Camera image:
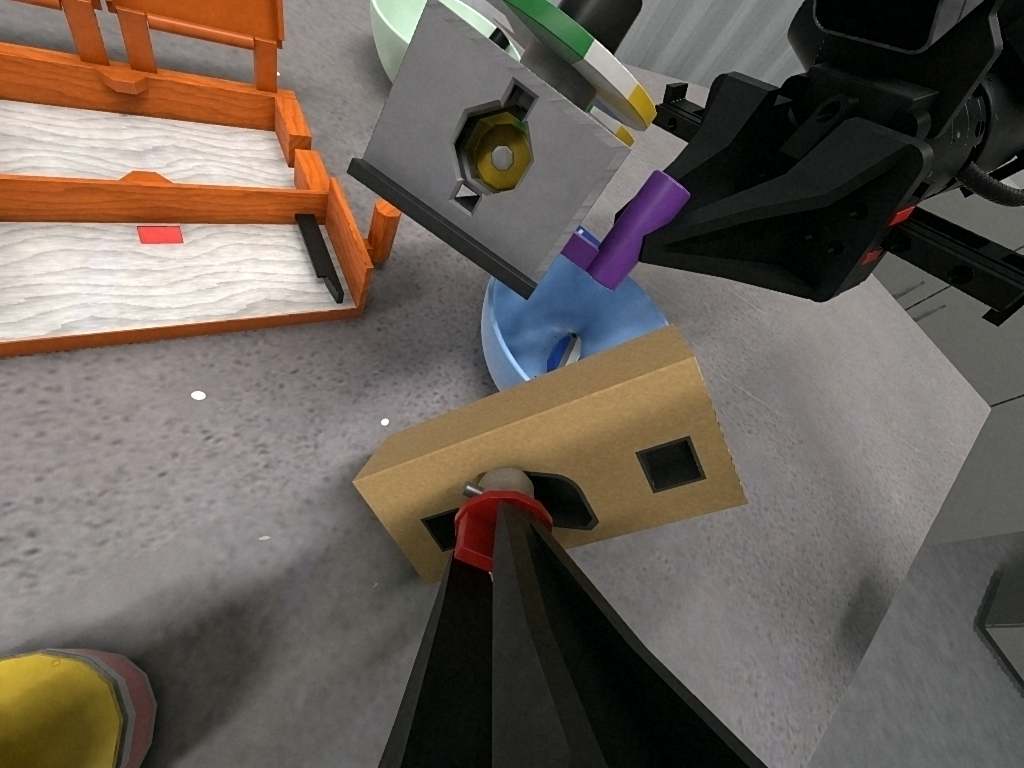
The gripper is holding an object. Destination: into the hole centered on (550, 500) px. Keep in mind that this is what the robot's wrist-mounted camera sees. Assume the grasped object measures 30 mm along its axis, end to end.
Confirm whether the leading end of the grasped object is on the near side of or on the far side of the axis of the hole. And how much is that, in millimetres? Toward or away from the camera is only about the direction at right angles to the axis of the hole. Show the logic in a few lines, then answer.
Leading end at (506, 483), hole at (550, 500)
Gap along the axis ≈ 1.9 mm
Pushed straight in, it lands at (507, 479)
Its miss has a component of 12.3 px to the near side
Scale that way ≈ 2.57 px/mm
Offset = 12.3 / 2.57 = 4.8 mm
=> near side, 4.8 mm
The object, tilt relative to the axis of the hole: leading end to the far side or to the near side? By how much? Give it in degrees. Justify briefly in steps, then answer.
If it were straight, the object would be seen about 39° from end-on
It's seen about 43° from end-on
Its tail end leans 43 - 39 = 4° to the far side, so its leading end points to the near side
=> near side, 4°
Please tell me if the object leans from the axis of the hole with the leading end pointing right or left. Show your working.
Leading end at (506, 483)
10 mm back along its center line: (504, 507)
If it were straight, that would be at (500, 505)
The difference has a component of 4.5 px right
At about 3.5 px/mm, that's 4.5 / 3.5 = 1.3 mm
Its tail end leans asin(1.3 / 10) = 7° that way, so its leading end points left
=> left
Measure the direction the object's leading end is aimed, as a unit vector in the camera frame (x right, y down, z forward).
[0.03, -0.51, 0.86]
